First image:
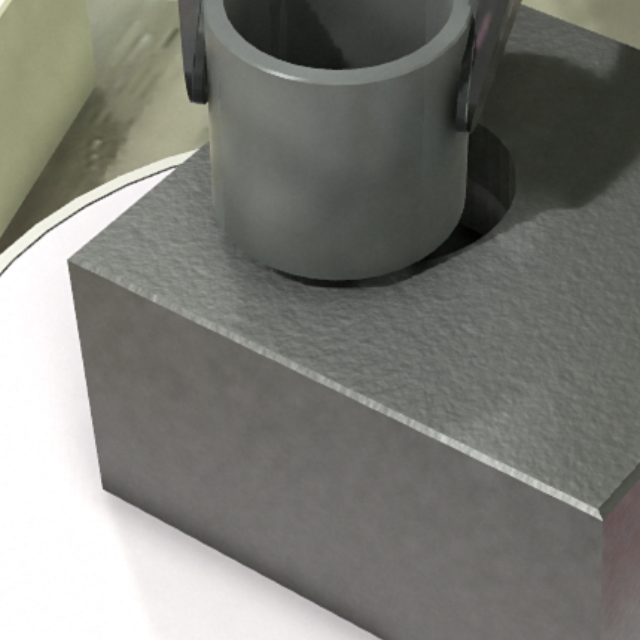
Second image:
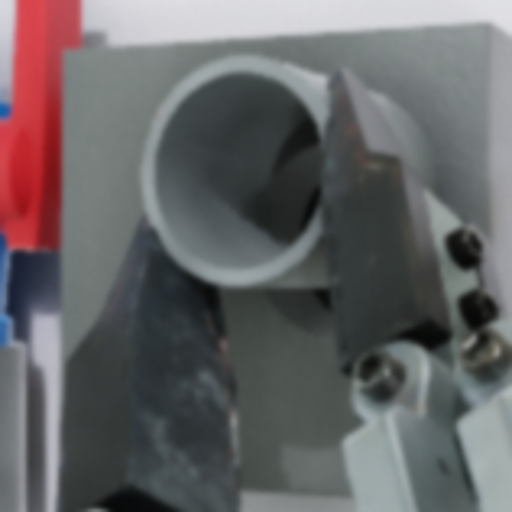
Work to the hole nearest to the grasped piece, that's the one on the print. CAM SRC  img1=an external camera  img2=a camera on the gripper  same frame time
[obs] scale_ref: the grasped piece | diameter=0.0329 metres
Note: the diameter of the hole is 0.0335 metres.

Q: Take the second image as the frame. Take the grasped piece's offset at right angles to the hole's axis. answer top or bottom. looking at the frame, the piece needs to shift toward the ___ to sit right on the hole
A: bottom
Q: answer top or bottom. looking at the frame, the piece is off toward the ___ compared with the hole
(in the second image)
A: top
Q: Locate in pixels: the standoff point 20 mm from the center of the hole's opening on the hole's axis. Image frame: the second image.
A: (289, 237)
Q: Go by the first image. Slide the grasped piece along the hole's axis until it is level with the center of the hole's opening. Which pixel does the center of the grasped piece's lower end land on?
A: (339, 210)
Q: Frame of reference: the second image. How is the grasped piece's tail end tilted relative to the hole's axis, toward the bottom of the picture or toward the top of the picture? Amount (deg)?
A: 1 degree up
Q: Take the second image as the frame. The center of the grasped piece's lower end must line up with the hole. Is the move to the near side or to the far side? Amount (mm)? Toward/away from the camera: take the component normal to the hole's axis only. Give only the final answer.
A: 1.0 mm to the far side
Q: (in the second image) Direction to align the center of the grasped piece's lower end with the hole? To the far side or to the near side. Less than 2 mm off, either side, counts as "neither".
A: neither
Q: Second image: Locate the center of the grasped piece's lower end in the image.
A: (344, 188)
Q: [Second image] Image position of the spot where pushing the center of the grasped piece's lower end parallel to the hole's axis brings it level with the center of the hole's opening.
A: (351, 189)
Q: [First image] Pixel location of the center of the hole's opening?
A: (390, 181)
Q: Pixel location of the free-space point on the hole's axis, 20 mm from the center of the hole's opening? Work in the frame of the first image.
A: (384, 60)
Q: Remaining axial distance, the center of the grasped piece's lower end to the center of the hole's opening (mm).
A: 3.2 mm
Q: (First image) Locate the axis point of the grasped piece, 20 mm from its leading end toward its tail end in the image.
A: (338, 75)
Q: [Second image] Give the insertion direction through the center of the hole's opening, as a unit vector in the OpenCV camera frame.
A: [0.32, 0.03, 0.95]
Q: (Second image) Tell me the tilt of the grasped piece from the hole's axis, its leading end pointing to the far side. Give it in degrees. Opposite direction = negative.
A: -4
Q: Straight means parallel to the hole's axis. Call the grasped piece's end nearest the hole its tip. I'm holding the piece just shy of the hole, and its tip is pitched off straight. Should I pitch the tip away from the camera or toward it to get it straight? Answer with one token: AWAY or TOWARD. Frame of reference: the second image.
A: AWAY
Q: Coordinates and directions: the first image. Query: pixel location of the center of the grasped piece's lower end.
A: (338, 192)
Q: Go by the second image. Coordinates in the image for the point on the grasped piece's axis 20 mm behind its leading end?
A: (283, 178)
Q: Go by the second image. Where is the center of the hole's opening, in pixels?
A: (341, 239)
